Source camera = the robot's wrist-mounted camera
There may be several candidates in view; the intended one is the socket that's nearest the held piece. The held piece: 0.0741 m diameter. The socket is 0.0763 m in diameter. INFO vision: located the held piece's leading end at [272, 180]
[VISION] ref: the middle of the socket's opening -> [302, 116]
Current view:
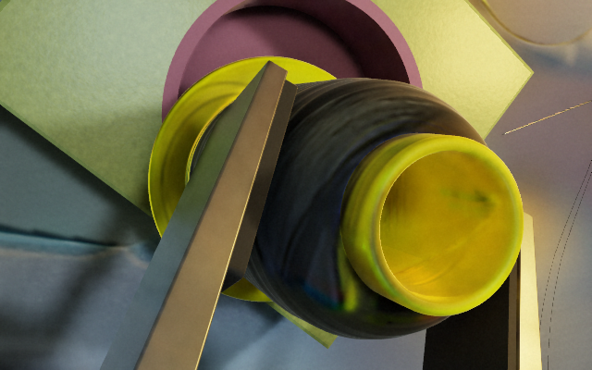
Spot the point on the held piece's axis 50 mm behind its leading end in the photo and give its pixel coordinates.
[334, 196]

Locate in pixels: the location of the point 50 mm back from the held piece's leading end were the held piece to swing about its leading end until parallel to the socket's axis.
[333, 203]

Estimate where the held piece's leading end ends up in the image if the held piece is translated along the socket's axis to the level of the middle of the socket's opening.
[271, 180]

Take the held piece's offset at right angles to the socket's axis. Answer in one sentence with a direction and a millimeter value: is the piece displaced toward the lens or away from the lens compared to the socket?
It is displaced 6 mm toward the lens.

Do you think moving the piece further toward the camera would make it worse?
Yes

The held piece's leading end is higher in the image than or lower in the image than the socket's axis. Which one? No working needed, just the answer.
Lower
